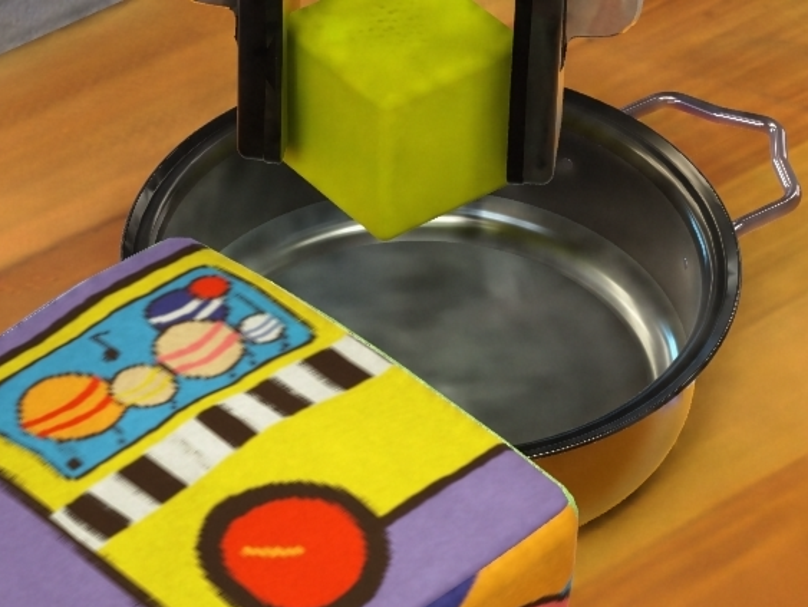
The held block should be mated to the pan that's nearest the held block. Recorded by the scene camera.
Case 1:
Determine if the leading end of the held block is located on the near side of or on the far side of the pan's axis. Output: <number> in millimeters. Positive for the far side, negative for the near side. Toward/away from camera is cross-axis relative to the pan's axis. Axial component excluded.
13
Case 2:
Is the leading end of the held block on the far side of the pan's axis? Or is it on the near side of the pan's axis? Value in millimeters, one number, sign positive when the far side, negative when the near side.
13
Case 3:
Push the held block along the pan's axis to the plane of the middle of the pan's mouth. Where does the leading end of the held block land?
(398, 202)
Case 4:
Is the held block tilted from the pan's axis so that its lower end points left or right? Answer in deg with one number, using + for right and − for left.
0
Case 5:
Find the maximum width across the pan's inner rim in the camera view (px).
598
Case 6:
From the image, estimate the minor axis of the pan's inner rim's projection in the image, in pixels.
384
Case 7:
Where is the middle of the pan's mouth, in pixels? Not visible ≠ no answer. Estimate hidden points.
(431, 252)
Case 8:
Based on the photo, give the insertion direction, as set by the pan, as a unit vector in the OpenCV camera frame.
[-0.01, 0.75, 0.66]
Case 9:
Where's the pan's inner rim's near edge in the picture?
(427, 458)
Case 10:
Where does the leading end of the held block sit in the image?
(398, 171)
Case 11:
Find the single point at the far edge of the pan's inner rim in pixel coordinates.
(434, 71)
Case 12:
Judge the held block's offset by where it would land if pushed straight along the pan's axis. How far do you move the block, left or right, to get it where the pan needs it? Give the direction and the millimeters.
6 mm right
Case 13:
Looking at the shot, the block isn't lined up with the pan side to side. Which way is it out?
Left
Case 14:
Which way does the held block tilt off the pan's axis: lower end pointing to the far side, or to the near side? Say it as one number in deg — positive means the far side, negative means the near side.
-1
